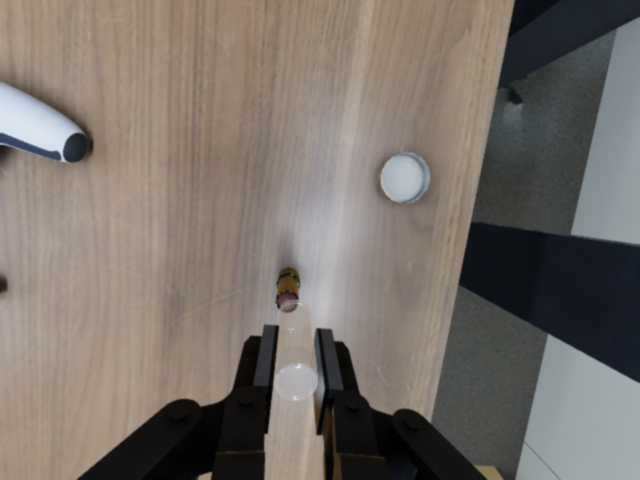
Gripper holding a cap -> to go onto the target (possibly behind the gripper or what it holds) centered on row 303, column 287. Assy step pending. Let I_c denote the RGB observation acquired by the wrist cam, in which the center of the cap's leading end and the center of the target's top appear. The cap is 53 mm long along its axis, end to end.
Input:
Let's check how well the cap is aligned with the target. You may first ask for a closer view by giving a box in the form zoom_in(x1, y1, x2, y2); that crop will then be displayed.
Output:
zoom_in(230, 270, 330, 370)
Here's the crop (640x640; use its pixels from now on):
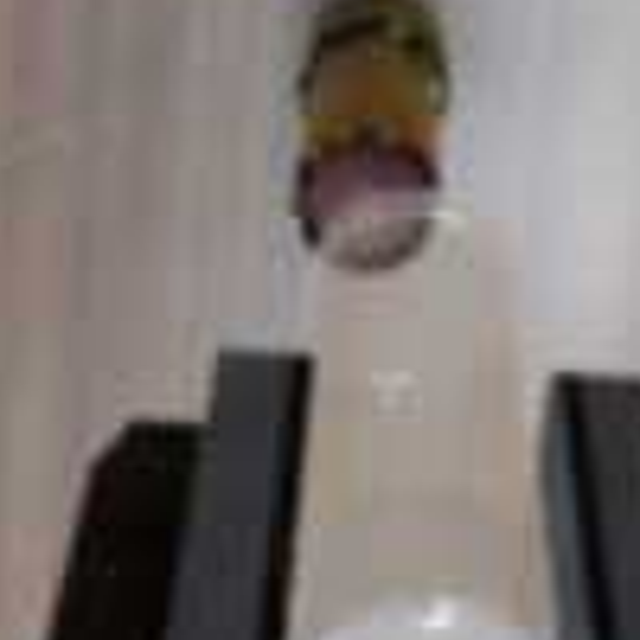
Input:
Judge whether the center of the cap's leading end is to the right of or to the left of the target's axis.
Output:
Right
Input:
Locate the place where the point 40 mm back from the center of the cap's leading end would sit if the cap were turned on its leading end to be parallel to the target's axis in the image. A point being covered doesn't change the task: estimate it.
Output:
(412, 514)
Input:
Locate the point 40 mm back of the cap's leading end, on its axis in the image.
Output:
(419, 591)
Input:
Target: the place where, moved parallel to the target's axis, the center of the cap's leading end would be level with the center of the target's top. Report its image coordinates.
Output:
(411, 185)
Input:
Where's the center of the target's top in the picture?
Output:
(365, 213)
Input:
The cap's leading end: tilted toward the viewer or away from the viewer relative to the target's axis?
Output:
Toward
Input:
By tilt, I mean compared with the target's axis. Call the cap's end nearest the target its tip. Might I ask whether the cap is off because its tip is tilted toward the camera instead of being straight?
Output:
Yes
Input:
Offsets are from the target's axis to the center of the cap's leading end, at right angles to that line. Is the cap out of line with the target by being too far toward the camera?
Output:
Yes
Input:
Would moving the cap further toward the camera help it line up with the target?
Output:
No
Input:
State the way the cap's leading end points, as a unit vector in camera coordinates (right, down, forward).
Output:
[-0.09, -0.28, 0.96]
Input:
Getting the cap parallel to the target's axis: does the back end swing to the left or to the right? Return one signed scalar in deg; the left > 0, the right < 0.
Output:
1
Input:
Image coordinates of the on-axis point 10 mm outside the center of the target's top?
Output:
(363, 249)
